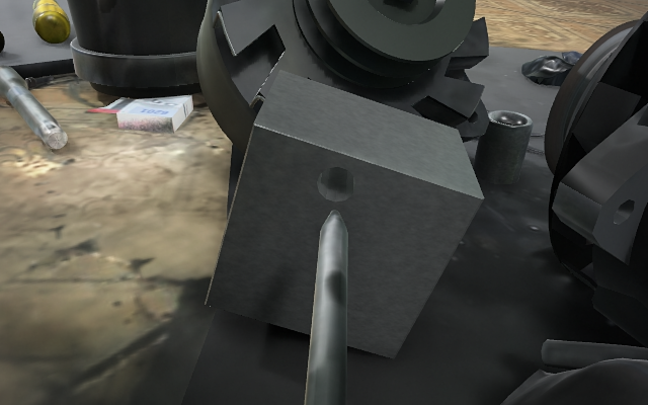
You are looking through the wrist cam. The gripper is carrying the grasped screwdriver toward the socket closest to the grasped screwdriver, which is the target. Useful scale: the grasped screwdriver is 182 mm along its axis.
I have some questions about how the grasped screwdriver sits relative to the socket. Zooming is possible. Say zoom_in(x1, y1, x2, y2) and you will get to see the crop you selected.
zoom_in(240, 70, 440, 270)
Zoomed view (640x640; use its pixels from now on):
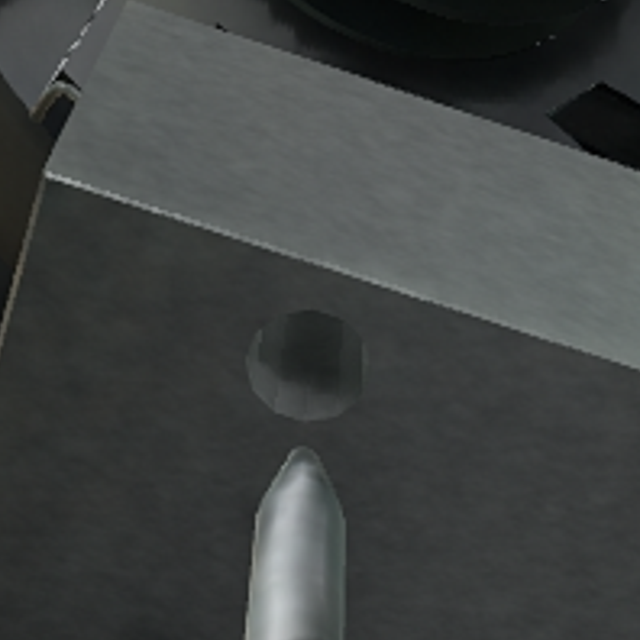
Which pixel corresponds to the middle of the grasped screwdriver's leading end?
(303, 457)
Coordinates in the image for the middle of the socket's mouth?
(308, 366)
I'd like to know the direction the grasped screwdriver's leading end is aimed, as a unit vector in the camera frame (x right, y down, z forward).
[0.04, -0.49, 0.87]
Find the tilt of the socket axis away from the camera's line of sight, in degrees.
28°
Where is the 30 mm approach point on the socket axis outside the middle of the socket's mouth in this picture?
(288, 557)
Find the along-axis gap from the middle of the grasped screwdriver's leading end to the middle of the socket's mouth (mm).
24 mm
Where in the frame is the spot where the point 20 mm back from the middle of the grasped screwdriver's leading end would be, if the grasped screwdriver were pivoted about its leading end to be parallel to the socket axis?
(287, 615)
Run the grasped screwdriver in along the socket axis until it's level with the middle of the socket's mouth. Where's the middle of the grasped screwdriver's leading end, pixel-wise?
(317, 319)
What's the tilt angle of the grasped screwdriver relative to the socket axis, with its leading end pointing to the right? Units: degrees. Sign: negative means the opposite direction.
-1
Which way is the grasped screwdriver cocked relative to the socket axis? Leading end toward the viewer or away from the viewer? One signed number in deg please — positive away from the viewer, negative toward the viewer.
1
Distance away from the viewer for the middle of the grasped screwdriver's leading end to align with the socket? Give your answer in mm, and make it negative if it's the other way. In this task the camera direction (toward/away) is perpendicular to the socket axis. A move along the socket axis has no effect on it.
5
